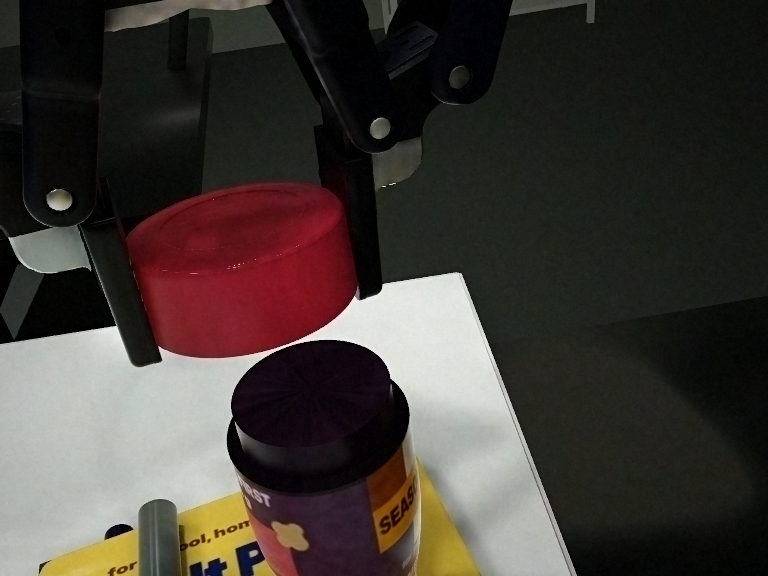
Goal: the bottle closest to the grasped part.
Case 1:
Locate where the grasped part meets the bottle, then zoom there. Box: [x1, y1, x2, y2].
[90, 150, 500, 560]
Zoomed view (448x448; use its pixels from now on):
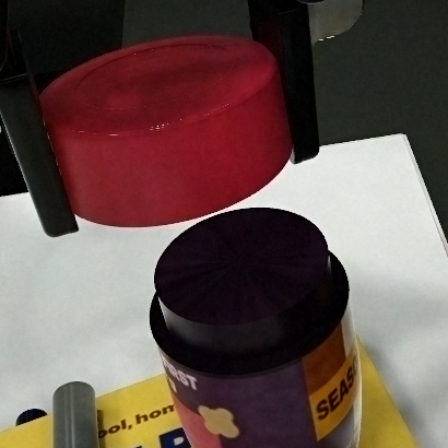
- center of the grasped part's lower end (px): [178, 163]
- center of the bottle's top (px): [241, 260]
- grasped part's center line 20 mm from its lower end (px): [156, 77]
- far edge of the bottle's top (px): [227, 210]
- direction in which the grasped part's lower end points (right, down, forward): [0.14, 0.88, 0.46]
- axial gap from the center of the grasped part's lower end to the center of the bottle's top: 3.2 cm
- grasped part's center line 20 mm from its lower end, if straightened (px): [157, 80]
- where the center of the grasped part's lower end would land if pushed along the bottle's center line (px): [207, 275]
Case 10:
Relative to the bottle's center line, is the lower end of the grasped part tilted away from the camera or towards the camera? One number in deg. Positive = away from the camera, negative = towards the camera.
-5
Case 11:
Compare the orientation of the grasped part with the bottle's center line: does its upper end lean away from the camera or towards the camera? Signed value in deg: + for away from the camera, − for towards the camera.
5
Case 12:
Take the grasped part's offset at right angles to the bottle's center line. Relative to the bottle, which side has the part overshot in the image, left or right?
Left
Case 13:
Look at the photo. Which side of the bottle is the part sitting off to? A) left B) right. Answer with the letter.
A
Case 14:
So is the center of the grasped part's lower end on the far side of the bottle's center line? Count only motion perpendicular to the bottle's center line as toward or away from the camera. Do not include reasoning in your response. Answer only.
no
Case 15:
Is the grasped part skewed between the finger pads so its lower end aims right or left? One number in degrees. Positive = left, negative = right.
-1
